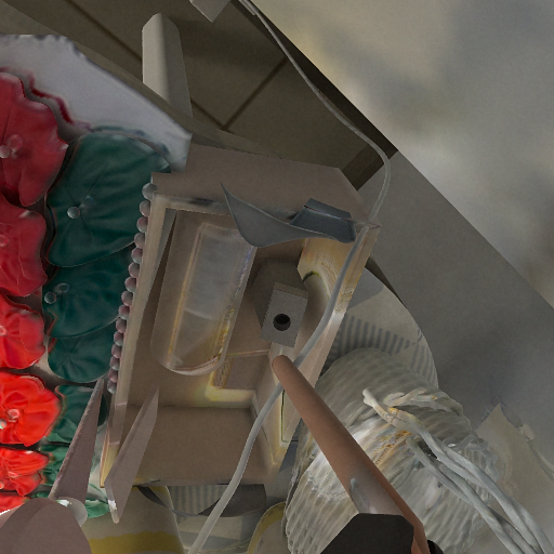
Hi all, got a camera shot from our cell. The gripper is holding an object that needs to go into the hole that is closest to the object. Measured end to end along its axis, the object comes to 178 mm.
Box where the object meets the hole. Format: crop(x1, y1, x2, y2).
crop(230, 310, 350, 430)
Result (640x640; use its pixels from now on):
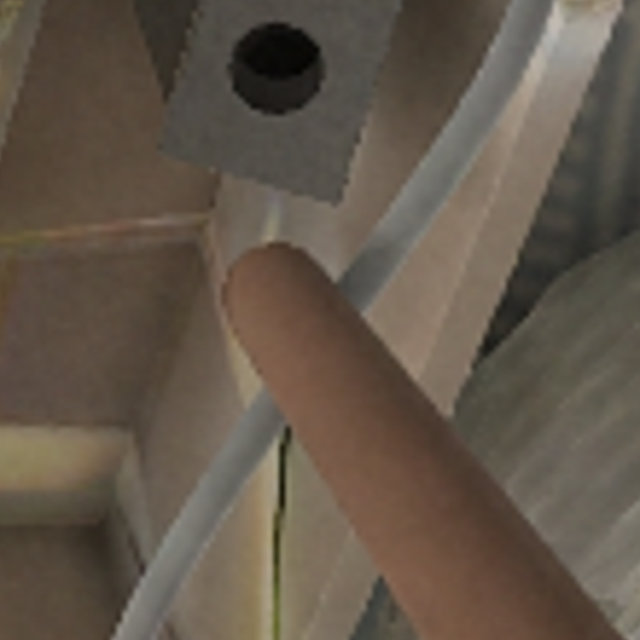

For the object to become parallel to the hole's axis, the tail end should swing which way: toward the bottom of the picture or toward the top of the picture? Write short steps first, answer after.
Leading end at (275, 295)
50 mm back along its center line: (380, 444)
If it were straight, that would be at (266, 502)
The difference has a component of 54.9 px toward the top of the picture
At about 13.51 px/mm, that's 54.9 / 13.51 = 4.1 mm
Its tail end leans asin(4.1 / 50) = 5° that way, so its leading end points toward the bottom of the picture
=> Down

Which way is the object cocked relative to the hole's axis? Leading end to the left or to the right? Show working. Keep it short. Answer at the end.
Leading end at (275, 295)
50 mm back along its center line: (380, 444)
If it were straight, that would be at (266, 502)
The difference has a component of 113.6 px to the right
At about 14.22 px/mm, that's 113.6 / 14.22 = 8.0 mm
Its tail end leans asin(8.0 / 50) = 9° that way, so its leading end points to the left
=> Left

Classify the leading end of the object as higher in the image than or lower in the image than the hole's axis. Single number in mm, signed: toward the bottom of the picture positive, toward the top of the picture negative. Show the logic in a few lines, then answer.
Leading end at (275, 295), hole at (276, 68)
Gap along the axis ≈ 81.1 mm
Pushed straight in, it lands at (283, 82)
Its miss has a component of 13.5 px toward the bottom of the picture
Scale that way ≈ 8.75 px/mm
Offset = 13.5 / 8.75 = 1.5 mm
=> 1.5

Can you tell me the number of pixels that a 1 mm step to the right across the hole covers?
9.0

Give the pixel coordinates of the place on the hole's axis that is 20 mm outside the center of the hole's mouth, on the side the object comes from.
(274, 111)
